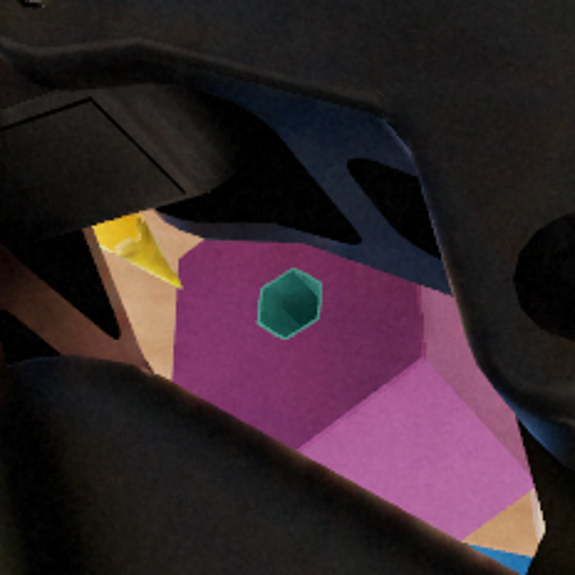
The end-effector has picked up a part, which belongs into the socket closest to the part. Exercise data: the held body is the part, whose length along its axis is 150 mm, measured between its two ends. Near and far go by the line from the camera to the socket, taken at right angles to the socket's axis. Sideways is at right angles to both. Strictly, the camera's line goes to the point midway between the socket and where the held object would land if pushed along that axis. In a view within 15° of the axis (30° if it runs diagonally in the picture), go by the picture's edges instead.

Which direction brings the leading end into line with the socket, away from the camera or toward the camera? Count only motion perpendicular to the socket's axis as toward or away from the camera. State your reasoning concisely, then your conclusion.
Leading end at (181, 287), socket at (289, 303)
Gap along the axis ≈ 15.8 mm
Pushed straight in, it lands at (232, 335)
Its miss has a component of 20.2 px away from the camera
Scale that way ≈ 5.6 px/mm
Offset = 20.2 / 5.6 = 3.6 mm
So: toward
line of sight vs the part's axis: 42°
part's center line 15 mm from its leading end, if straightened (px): (128, 237)
